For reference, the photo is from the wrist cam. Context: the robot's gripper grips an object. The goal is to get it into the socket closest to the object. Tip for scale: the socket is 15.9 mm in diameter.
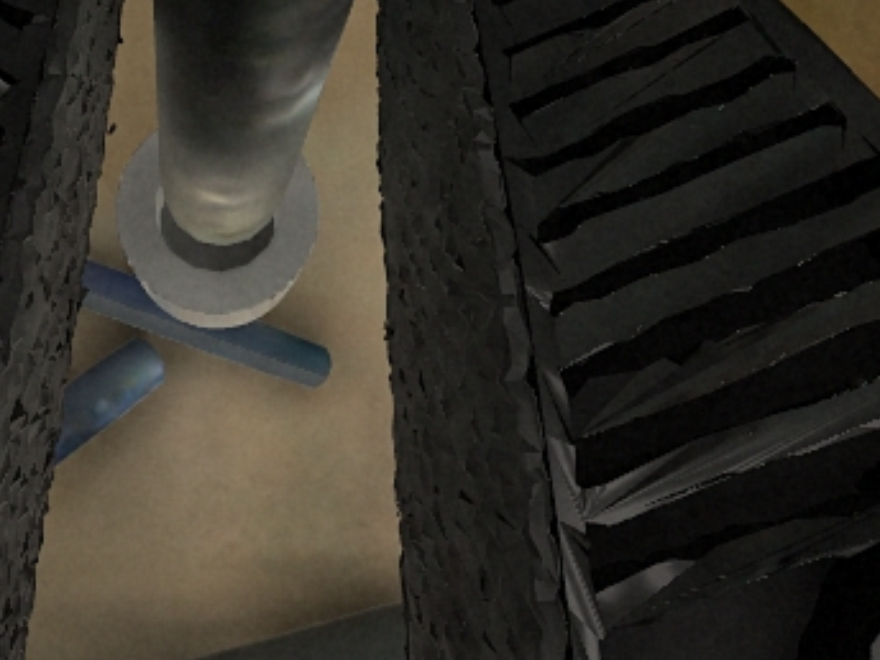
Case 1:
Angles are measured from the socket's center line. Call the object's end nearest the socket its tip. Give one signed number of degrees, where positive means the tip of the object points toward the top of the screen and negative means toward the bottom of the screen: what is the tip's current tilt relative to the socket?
-5

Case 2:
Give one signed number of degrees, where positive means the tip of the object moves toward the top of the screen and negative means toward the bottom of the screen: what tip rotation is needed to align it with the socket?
5

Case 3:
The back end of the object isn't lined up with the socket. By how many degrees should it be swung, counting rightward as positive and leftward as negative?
-2°

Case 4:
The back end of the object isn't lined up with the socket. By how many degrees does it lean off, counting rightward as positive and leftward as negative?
+2°

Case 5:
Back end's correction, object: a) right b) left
b
